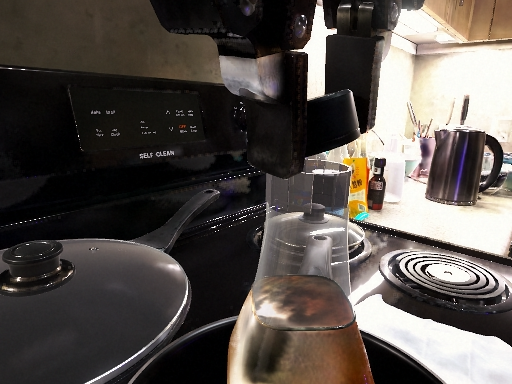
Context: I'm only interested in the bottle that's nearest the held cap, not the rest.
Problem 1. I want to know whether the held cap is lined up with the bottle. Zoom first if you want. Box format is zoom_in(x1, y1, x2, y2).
zoom_in(230, 70, 390, 230)
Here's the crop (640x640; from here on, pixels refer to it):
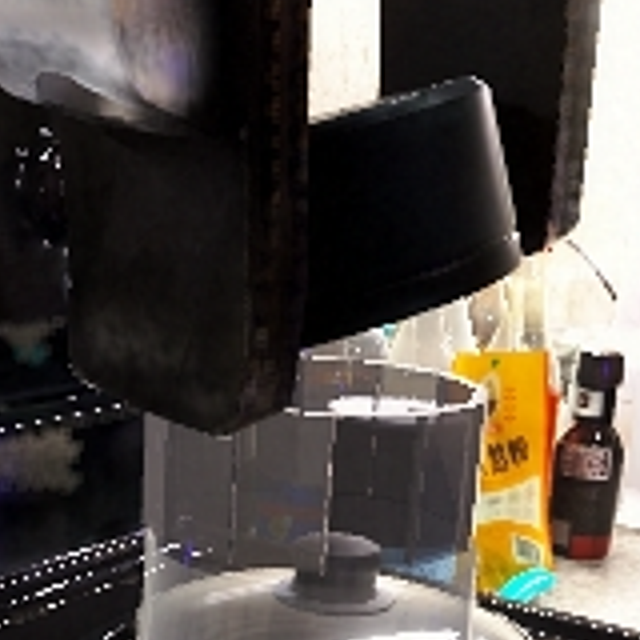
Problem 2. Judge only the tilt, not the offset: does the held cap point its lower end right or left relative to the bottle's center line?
Right
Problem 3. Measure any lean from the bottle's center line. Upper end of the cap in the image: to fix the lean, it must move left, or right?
right
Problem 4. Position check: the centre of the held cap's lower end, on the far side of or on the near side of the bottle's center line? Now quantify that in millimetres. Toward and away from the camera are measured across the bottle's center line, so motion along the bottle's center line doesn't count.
Hard to tell from this view: probably between 2.0 mm to the near side and 9.0 mm to the far side. I'd look again from closer, or from another side.
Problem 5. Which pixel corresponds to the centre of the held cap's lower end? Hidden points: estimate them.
(323, 321)
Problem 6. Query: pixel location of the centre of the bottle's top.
(317, 382)
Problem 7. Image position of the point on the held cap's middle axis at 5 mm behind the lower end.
(311, 273)
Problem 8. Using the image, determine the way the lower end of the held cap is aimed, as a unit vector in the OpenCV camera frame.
[0.26, 0.94, 0.24]
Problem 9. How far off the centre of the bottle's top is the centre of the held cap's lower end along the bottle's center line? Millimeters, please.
6.2 mm
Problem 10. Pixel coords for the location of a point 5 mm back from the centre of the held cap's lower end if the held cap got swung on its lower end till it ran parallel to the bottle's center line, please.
(326, 271)
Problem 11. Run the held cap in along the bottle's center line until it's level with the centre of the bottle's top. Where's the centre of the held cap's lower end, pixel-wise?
(319, 382)
